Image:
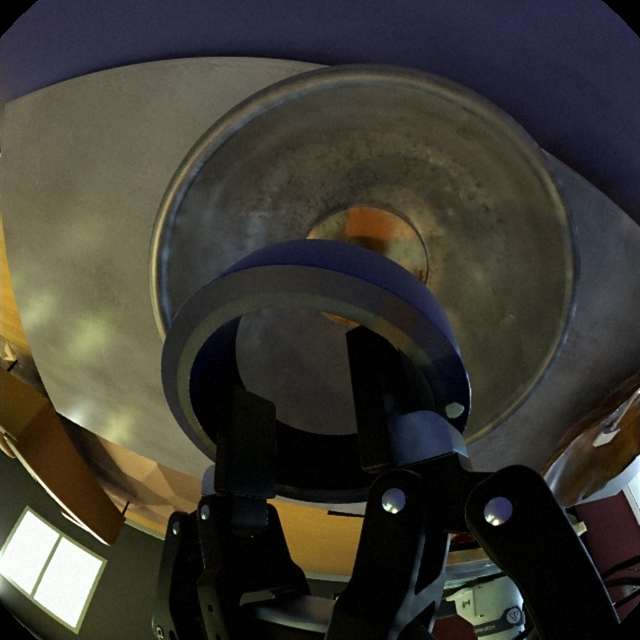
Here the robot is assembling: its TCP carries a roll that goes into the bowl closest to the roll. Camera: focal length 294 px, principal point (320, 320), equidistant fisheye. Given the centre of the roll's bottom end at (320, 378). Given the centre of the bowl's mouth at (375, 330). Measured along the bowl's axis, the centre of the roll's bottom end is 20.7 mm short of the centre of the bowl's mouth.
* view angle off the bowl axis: 31°
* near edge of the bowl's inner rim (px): (373, 76)
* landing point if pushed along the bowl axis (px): (325, 346)
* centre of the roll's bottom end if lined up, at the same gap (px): (379, 361)
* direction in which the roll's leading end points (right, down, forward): [0.15, -0.44, 0.88]
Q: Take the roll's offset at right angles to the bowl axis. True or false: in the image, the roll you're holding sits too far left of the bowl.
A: True
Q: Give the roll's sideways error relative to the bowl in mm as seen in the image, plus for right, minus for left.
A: -20 mm
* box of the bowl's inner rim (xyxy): [160, 78, 573, 465]
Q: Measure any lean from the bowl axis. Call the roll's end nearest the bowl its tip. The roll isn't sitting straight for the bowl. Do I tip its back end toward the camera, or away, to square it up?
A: Away
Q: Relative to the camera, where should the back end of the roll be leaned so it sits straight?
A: Away from the camera
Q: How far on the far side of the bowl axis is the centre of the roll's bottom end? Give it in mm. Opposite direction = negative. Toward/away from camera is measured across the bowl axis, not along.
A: +7
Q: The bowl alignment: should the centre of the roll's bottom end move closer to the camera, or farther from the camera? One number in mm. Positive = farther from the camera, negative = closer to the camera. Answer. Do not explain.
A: -7
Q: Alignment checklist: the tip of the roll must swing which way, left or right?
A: left
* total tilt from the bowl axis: 4°
